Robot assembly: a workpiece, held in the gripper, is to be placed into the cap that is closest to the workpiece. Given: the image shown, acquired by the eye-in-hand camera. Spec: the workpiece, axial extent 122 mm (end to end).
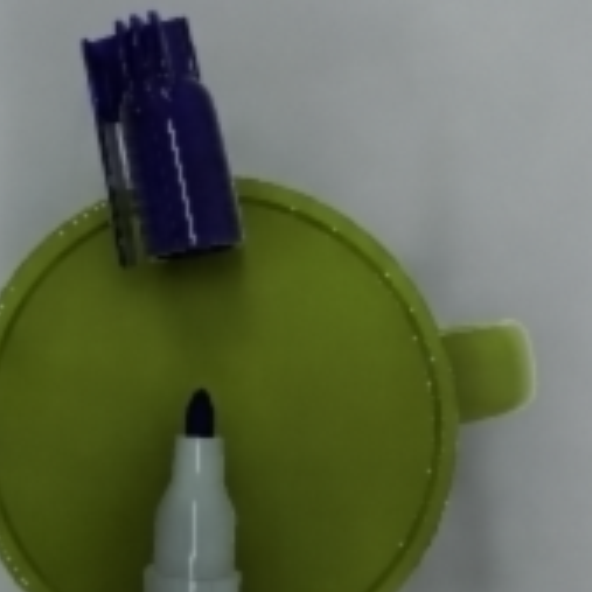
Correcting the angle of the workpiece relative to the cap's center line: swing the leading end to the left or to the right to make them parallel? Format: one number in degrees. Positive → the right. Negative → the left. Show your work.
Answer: Leading end at [201, 388]
30 mm back along its center line: [192, 580]
If it were straight, that would be at [231, 577]
The difference has a component of 39.1 px to the left
At about 6.32 px/mm, that's 39.1 / 6.32 = 6.2 mm
Its tail end leans asin(6.2 / 30) = 12° that way, so its leading end points to the right
=> -12
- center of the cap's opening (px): [196, 251]
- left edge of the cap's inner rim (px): [153, 259]
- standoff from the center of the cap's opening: 20.9 mm
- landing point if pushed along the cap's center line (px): [176, 254]
